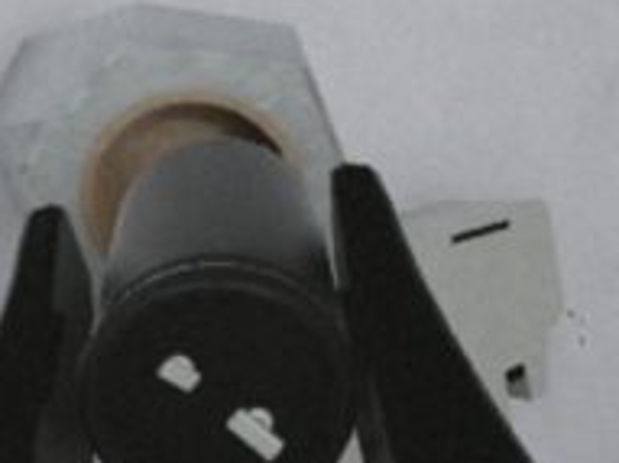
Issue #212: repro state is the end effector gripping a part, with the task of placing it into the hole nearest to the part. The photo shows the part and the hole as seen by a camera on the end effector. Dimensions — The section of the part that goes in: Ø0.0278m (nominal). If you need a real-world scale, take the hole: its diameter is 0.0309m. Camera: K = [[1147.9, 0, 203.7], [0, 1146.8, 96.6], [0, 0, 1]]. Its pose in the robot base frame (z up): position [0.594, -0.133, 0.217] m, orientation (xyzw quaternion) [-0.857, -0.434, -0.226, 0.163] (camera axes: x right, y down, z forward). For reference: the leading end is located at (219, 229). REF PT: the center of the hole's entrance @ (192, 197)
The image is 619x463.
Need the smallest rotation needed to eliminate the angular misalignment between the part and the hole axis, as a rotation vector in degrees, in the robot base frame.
[1, 0, 0]

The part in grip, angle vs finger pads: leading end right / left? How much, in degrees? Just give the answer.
0°

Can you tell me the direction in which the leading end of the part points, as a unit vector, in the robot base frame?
[0.01, 0.63, -0.78]

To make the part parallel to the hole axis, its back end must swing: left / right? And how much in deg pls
0°

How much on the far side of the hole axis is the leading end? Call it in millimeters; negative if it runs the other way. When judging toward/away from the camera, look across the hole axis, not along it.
-3

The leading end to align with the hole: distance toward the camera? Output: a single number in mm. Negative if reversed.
-3

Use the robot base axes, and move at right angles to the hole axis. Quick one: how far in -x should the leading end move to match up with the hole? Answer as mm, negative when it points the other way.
0

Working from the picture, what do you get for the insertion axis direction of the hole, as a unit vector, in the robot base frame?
[0.00, 0.64, -0.77]
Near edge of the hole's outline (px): (196, 102)
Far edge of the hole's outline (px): (188, 288)
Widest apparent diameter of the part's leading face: 201 px
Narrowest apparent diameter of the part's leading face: 185 px
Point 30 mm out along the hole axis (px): (185, 287)
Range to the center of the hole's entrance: 17.7 cm
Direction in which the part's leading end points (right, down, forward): [0.02, -0.29, 0.96]
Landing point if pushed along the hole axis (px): (220, 179)
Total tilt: 1°
